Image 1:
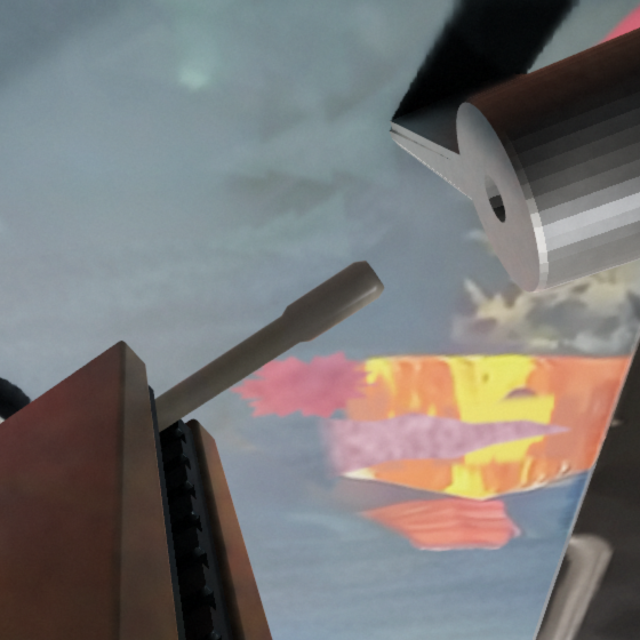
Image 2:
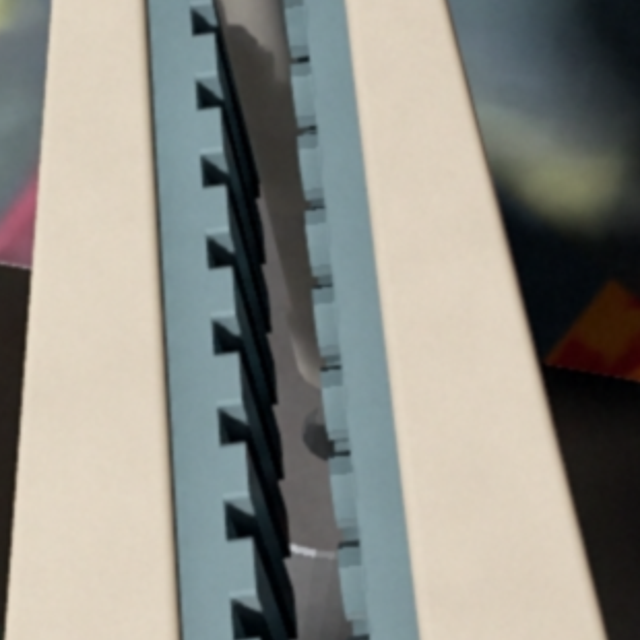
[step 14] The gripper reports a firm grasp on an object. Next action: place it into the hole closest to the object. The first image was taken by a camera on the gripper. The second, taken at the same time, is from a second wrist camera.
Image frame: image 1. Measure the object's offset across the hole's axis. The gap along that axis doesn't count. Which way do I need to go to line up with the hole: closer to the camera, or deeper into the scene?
Deeper into the scene.

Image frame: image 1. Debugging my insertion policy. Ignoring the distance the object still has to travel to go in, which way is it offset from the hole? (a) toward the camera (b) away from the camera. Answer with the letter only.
a

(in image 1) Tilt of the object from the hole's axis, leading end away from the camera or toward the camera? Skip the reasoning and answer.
away

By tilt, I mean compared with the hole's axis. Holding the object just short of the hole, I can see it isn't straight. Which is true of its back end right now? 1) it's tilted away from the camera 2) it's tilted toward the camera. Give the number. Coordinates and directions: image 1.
2

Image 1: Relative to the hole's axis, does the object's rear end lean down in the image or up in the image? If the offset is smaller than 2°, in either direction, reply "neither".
down

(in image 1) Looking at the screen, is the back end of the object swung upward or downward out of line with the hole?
downward
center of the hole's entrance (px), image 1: (494, 198)
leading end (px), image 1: (374, 274)
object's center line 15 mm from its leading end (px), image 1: (250, 354)
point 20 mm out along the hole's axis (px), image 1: (297, 271)
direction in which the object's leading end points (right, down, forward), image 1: [0.80, -0.55, -0.24]
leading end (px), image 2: (331, 365)
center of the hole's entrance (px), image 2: (336, 432)
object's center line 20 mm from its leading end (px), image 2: (299, 220)
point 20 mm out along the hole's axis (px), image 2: (362, 264)
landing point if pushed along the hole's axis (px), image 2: (316, 469)
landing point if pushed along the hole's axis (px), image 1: (509, 226)

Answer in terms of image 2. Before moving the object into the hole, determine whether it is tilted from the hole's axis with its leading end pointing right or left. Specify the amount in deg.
9° right

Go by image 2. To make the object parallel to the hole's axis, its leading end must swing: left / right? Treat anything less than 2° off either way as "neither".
left
